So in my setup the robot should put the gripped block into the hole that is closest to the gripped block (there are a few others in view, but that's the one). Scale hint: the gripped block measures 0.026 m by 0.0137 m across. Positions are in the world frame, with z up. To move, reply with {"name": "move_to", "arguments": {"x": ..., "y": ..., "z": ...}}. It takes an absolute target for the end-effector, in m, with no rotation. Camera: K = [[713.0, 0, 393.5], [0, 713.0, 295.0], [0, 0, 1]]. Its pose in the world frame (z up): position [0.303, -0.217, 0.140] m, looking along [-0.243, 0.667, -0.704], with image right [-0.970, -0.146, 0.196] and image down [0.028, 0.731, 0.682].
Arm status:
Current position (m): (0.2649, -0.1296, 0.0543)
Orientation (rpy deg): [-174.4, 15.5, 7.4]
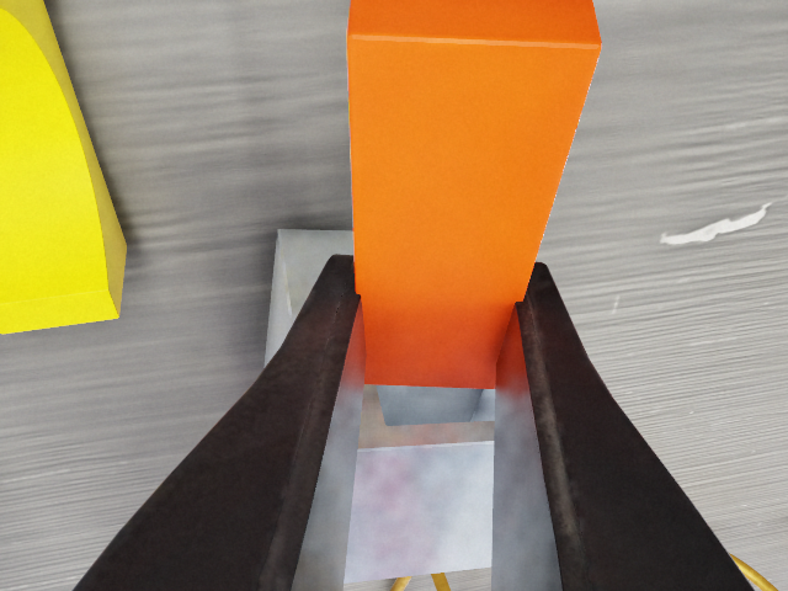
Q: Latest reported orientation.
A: [-174.4, 15.5, 7.4]

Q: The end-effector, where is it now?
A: (0.2649, -0.1296, 0.0543)

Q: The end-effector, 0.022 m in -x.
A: {"name": "move_to", "arguments": {"x": 0.2429, "y": -0.1296, "z": 0.0543}}
